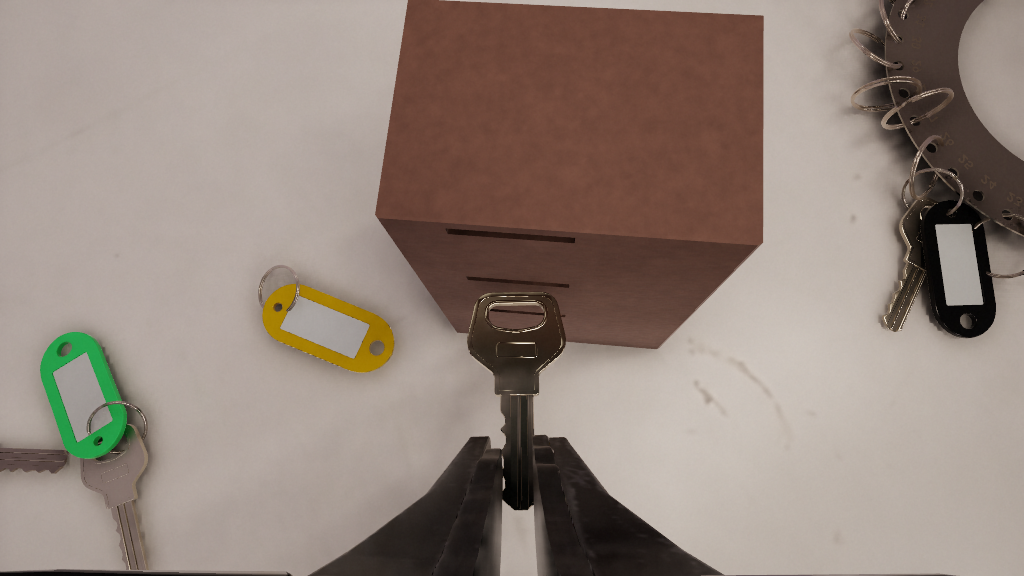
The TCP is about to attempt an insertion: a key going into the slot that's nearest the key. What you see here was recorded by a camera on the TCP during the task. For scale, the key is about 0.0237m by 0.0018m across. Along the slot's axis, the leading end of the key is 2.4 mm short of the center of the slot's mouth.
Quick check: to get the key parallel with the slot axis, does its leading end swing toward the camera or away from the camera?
toward

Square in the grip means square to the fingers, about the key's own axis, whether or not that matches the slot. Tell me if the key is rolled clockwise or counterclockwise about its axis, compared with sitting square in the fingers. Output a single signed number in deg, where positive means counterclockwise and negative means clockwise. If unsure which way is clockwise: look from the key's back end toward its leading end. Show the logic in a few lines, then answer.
Across its leading end, its midline runs from (478, 293) to (553, 292)
Square in the fingers, that would run from (478, 293) to (553, 292)
So it's rolled about 0°
Answer: 0

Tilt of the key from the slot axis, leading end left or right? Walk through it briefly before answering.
Leading end at (516, 293)
50 mm back along its center line: (517, 505)
If it were straight, that would be at (495, 504)
The difference has a component of 21.6 px right
At about 4.47 px/mm, that's 21.6 / 4.47 = 4.8 mm
Its back end leans asin(4.8 / 50) = 6° that way, so its leading end points left
Answer: left

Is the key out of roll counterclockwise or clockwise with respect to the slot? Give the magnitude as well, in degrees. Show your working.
Across its leading end, its midline runs from (478, 293) to (553, 292)
Matched to the slot, that would run from (478, 294) to (553, 292)
So it's rolled about 1° clockwise
Answer: 1° clockwise

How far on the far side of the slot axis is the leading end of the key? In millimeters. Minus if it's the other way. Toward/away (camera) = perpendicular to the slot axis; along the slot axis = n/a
1.7

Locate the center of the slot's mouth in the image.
(517, 282)

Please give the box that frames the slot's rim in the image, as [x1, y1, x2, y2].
[466, 276, 569, 287]

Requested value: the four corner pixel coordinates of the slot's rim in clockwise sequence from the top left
(466, 276), (569, 284), (568, 287), (467, 279)

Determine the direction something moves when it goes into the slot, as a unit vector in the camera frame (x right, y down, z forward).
[0.09, -0.96, 0.25]

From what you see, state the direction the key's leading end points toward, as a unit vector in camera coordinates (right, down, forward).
[-0.01, -0.92, 0.39]

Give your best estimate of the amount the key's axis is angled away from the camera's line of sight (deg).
67

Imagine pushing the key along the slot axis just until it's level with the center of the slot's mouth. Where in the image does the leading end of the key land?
(516, 283)
